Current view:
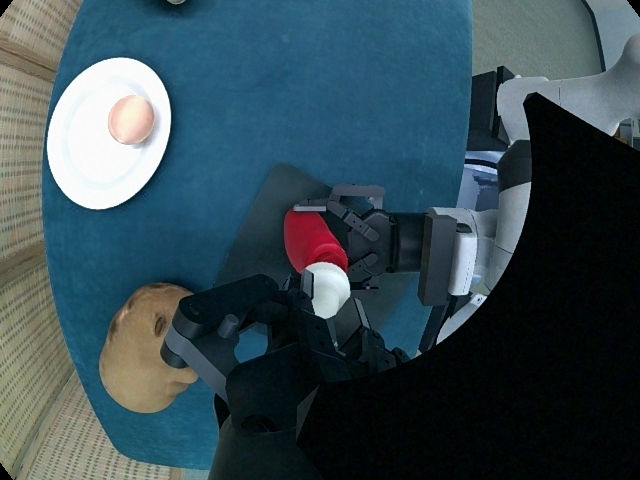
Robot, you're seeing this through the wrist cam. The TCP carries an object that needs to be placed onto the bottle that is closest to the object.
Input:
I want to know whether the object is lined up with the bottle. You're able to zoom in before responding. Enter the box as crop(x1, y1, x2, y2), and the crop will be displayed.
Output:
crop(240, 220, 370, 350)
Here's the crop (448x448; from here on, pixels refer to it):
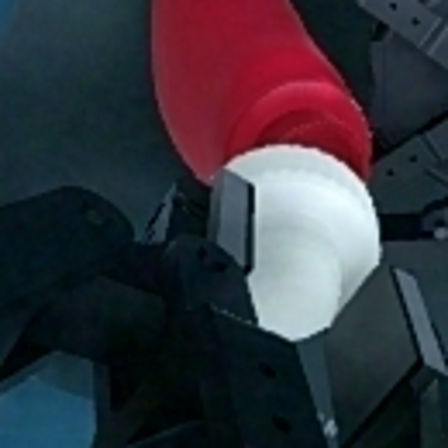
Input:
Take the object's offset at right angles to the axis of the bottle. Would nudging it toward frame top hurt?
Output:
Yes
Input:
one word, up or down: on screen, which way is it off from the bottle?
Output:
up
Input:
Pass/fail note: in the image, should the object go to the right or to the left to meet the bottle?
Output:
To the right
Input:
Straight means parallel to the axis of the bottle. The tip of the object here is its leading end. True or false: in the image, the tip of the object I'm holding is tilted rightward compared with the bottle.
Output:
True
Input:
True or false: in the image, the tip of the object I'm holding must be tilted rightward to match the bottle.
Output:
False
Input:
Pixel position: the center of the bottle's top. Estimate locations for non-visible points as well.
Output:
(315, 177)
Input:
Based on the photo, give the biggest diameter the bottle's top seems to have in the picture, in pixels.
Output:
116 px
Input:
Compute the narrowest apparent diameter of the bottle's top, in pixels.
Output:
102 px
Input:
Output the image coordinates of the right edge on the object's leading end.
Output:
(376, 229)
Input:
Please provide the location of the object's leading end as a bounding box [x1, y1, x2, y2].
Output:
[192, 144, 375, 308]
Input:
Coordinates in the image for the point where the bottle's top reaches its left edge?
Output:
(259, 183)
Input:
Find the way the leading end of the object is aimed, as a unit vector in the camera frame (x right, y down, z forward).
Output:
[-0.01, -0.28, 0.96]
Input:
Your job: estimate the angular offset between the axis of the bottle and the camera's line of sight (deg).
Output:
28°
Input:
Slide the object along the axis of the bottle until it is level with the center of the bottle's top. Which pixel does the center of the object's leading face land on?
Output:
(238, 162)
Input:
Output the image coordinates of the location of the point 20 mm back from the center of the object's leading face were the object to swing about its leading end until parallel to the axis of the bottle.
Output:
(313, 272)
